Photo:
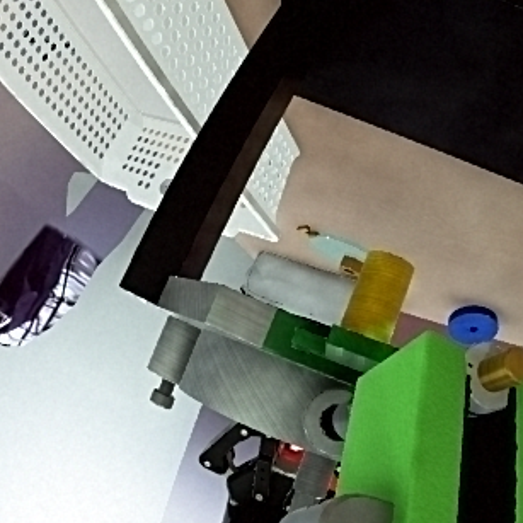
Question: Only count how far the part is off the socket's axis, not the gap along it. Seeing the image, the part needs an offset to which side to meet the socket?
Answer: The left
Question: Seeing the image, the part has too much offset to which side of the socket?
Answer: The right
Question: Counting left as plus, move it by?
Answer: 2 mm
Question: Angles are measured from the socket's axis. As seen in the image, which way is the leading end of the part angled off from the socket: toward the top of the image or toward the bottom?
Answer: bottom
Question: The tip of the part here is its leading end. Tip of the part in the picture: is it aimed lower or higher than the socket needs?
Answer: lower
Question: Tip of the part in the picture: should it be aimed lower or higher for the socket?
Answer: higher
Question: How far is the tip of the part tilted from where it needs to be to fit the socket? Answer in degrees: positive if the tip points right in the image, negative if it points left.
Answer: -23.5°
